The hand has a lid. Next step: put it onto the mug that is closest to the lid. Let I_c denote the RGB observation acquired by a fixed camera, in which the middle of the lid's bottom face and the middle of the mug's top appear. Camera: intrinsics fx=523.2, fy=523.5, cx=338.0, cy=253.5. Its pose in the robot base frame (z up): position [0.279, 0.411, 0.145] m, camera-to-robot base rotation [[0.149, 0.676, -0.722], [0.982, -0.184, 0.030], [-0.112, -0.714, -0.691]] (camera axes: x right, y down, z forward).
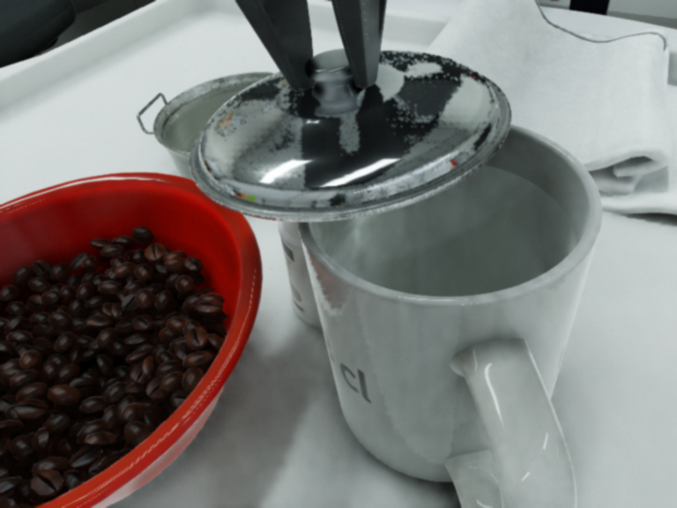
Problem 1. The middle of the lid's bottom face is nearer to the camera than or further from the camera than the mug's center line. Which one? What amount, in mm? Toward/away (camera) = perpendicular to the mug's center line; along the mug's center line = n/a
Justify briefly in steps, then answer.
Lower end at [345, 127], mug at [443, 189]
Gap along the axis ≈ 7.9 mm
Pushed straight on, it lands at [348, 149]
Its miss has a component of 46.0 px further from the camera
Scale that way ≈ 2.0 px/mm
Offset = 46.0 / 2.0 = 23.0 mm
Answer: 23.0 mm further

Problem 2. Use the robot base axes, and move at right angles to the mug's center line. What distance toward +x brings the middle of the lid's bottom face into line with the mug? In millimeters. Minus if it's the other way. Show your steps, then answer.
Move to the right ≈ 26.9 mm, along [0.19, 0.98, 0.00]
Move further from the camera ≈ -23.0 mm, along [-0.98, 0.19, 0.00]
x: 26.9 × 0.19 + -23.0 × -0.98 = 27.7 mm
Answer: 27.7

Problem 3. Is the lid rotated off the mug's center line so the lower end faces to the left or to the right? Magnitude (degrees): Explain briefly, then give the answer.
Lower end at [345, 127]
20 mm back along its center line: [334, 61]
If it were straight, that would be at [337, 62]
The difference has a component of 4.2 px to the left
At about 3.63 px/mm, that's 4.2 / 3.63 = 1.2 mm
Its tail end leans asin(1.2 / 20) = 3° that way, so its lower end points to the right
Answer: 3° right

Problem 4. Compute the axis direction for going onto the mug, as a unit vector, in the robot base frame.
[0.00, 0.00, -1.00]

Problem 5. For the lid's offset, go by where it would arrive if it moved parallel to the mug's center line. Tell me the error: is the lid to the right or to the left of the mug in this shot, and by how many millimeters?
To the left, 26.9 millimeters

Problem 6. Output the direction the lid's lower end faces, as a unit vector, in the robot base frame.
[0.07, 0.04, -1.00]

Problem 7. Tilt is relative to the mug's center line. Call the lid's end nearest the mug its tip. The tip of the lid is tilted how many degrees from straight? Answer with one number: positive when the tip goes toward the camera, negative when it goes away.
+3°

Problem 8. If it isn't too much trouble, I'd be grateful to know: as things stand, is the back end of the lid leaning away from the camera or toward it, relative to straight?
Away

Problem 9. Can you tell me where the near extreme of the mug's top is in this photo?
[461, 302]

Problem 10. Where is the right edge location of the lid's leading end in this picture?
[508, 106]

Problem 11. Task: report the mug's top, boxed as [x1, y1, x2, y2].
[298, 114, 603, 301]

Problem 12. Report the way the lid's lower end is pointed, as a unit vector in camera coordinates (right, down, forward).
[0.17, 0.75, 0.64]

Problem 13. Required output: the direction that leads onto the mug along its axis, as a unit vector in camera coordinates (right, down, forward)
[0.11, 0.71, 0.69]
